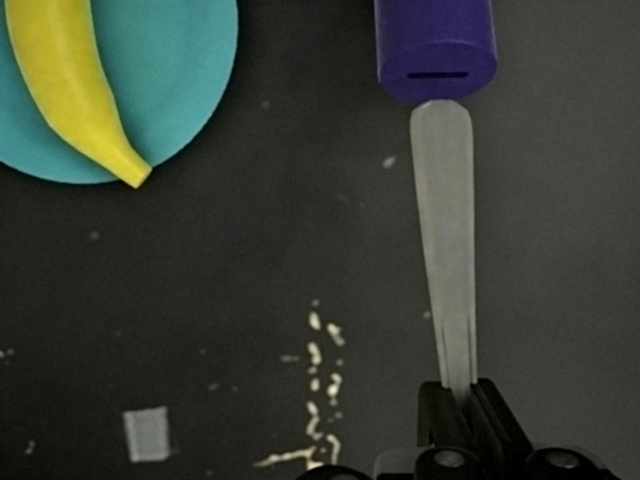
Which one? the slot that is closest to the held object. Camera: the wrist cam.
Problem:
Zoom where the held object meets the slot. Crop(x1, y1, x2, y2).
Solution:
crop(330, 0, 630, 300)
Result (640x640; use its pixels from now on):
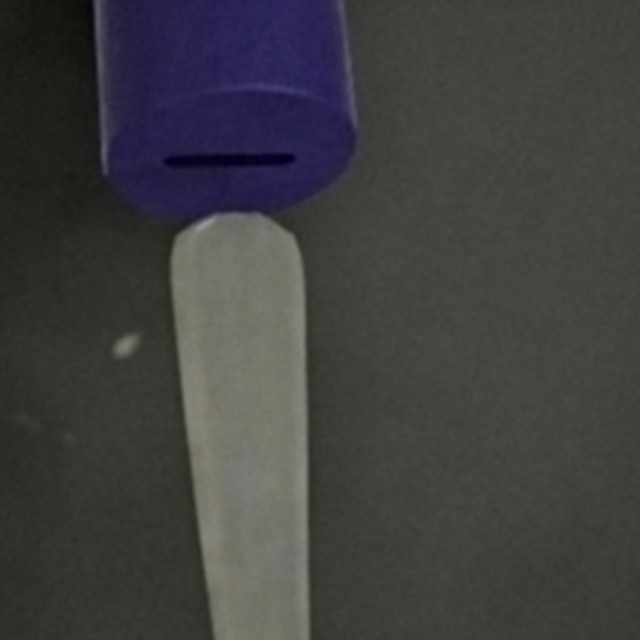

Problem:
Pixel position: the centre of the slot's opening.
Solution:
(229, 160)

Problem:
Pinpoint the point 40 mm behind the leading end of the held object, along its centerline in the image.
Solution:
(253, 525)

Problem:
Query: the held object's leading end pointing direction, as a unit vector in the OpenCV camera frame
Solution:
[0.00, -0.95, 0.31]

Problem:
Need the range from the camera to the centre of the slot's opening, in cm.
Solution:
19.5 cm

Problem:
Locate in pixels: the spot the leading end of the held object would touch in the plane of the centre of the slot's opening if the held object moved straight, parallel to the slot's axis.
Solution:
(228, 158)

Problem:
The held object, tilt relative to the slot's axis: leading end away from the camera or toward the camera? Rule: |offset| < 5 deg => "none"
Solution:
none

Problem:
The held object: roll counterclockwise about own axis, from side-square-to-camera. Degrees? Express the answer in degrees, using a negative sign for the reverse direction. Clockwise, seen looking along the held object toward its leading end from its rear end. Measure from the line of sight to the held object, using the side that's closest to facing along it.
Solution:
-10.7
